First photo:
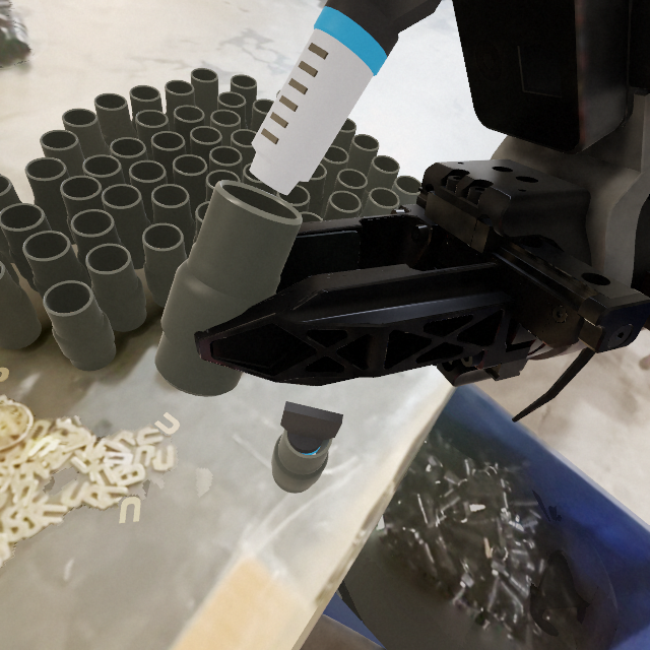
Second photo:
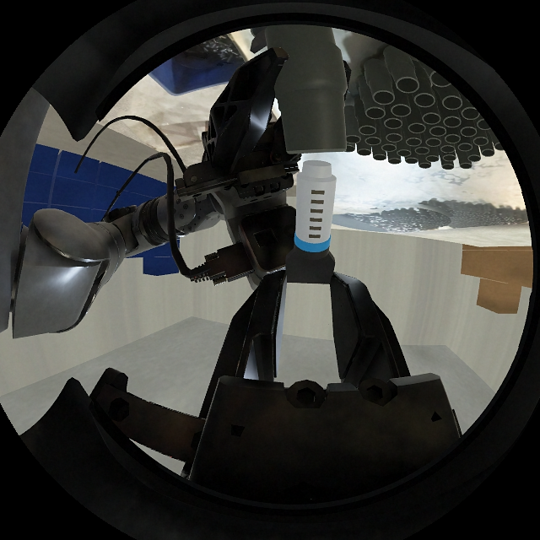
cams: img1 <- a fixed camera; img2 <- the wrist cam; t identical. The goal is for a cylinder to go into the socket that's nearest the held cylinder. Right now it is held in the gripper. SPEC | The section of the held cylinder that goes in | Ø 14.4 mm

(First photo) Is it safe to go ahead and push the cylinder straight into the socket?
Not yet. Tilt the cylinder's rear end 10° left and 2° towards the camera, pivoting on its leading end. Then guide it straight in.
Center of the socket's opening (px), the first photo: (261, 199)
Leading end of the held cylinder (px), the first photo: (268, 182)
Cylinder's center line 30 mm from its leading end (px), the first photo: (344, 53)
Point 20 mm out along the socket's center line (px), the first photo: (294, 110)
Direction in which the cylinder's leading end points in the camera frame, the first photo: [-0.55, 0.77, 0.32]
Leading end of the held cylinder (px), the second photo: (317, 163)
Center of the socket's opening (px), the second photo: (316, 151)
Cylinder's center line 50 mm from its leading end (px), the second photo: (309, 268)
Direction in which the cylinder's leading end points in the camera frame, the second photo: [-0.05, -0.74, -0.67]
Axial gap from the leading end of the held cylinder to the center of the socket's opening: 4.2 mm
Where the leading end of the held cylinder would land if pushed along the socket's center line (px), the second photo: (316, 151)
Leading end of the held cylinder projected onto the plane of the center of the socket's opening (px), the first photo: (262, 200)

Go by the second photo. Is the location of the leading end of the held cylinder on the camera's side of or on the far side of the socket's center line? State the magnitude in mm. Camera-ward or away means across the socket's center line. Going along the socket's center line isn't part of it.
Far side, 0.1 mm
